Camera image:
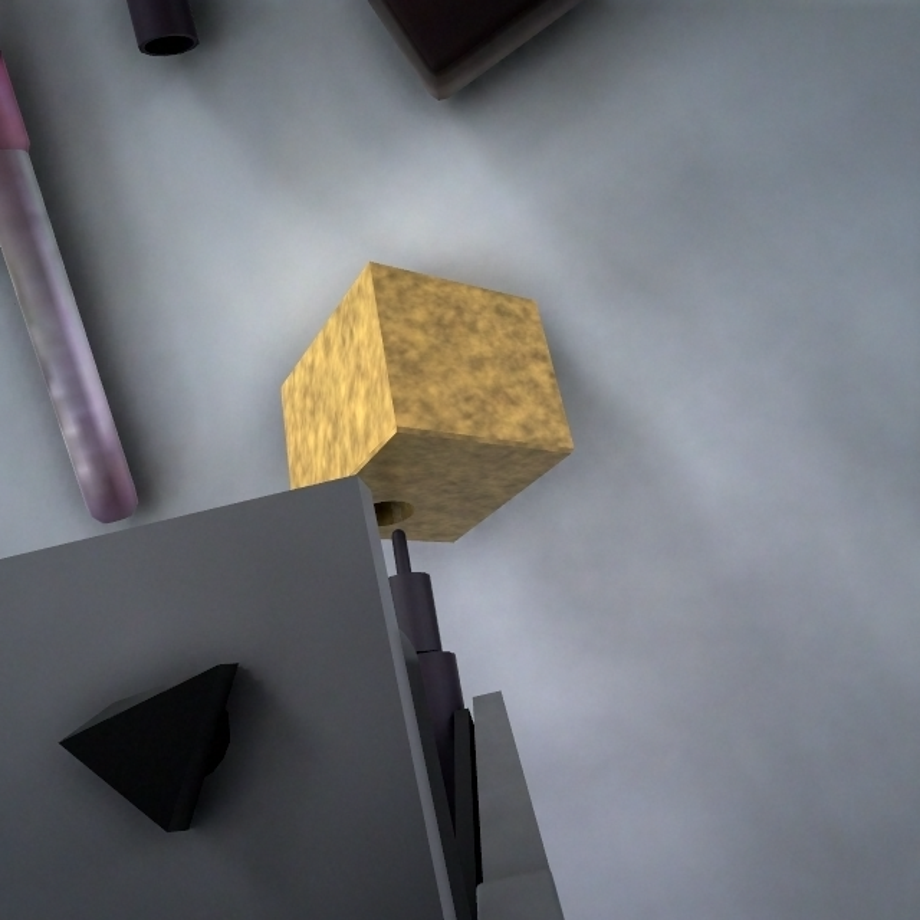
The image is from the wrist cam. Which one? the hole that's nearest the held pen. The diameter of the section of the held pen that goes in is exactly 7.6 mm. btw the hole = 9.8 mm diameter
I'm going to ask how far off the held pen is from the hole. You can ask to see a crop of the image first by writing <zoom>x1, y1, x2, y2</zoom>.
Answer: <zoom>280, 470, 520, 710</zoom>
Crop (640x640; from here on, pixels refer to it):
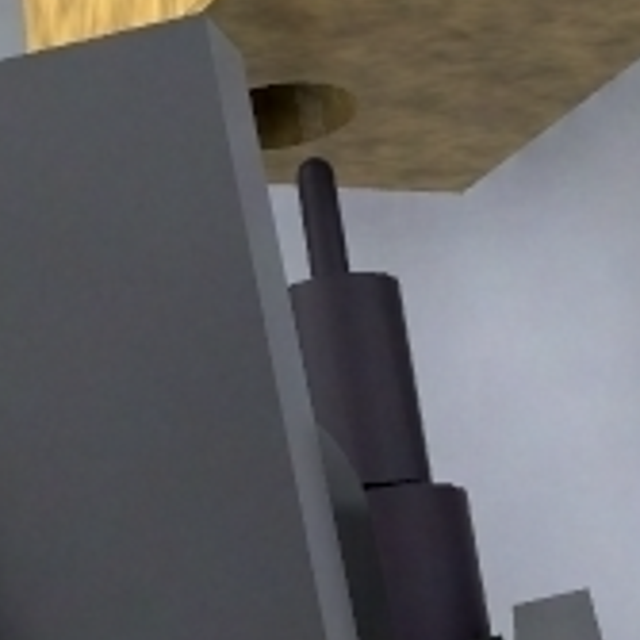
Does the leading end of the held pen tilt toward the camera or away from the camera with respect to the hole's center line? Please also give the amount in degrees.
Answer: 2° toward
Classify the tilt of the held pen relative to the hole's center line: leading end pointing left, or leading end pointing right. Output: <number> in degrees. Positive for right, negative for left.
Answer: 0
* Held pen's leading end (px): (312, 158)
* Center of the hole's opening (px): (275, 117)
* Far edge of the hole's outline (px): (281, 148)
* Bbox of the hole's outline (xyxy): [192, 82, 357, 151]
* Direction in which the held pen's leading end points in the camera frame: [-0.17, -0.90, 0.40]
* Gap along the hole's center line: 2.9 mm
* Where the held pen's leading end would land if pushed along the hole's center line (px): (305, 113)
